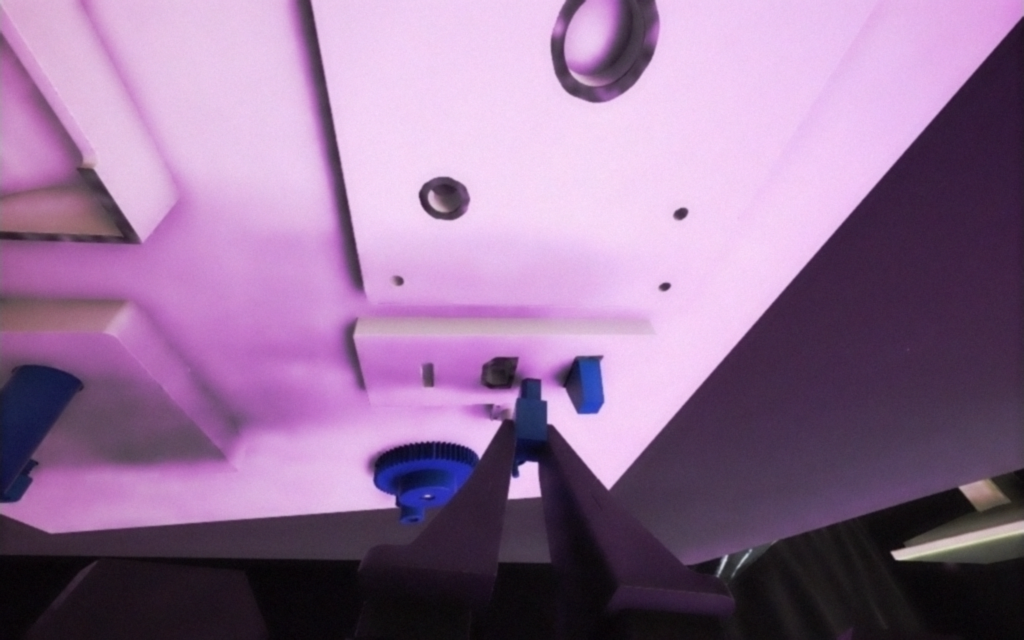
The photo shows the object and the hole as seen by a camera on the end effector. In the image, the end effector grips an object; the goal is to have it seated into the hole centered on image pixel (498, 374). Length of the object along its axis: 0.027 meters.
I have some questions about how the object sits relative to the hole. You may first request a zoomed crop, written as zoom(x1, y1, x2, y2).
zoom(470, 360, 630, 520)
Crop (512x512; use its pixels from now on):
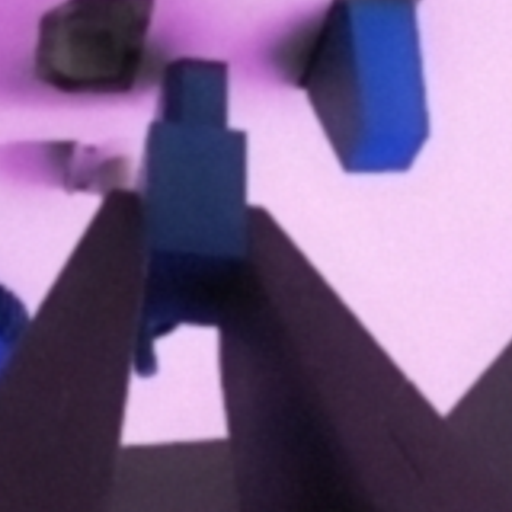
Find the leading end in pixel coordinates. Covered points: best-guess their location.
(189, 92)
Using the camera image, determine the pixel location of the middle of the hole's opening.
(91, 44)
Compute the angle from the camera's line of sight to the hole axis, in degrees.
56
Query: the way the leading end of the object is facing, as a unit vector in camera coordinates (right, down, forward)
[0.06, -0.76, 0.65]
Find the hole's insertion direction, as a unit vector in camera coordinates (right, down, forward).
[-0.12, -0.74, 0.66]
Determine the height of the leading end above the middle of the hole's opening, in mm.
5.7
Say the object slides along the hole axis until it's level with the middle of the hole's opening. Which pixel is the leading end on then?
(182, 55)
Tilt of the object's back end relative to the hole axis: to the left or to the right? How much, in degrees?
10° left
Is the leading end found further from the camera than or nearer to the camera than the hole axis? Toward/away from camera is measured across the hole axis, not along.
further
